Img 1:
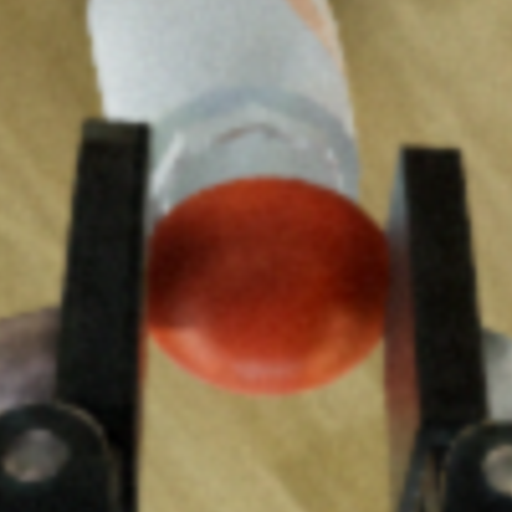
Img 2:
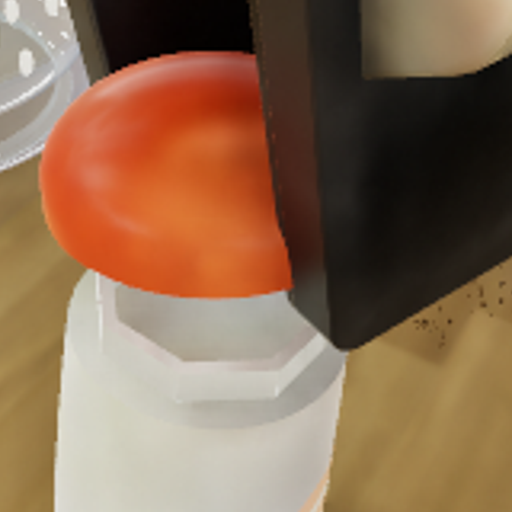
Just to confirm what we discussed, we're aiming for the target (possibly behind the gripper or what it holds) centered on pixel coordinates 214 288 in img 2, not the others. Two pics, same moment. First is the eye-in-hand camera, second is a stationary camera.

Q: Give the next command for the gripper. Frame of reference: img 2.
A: Swing the held object's tail end 6° right and 4° towards the camera, pivoting on its leading end. Then slide it straight on.
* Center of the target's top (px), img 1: (251, 206)
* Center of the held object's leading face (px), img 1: (269, 277)
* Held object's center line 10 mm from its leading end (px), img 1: (270, 335)
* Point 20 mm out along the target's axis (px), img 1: (274, 310)
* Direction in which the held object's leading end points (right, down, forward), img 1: [-0.13, -0.66, 0.74]
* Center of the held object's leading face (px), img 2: (213, 197)
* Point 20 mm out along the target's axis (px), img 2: (236, 107)
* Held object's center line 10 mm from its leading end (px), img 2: (213, 89)
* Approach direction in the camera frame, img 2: [-0.11, 0.64, 0.76]
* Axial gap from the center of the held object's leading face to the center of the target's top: 11.9 mm
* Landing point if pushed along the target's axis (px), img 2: (202, 297)
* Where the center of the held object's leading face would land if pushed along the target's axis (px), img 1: (256, 217)
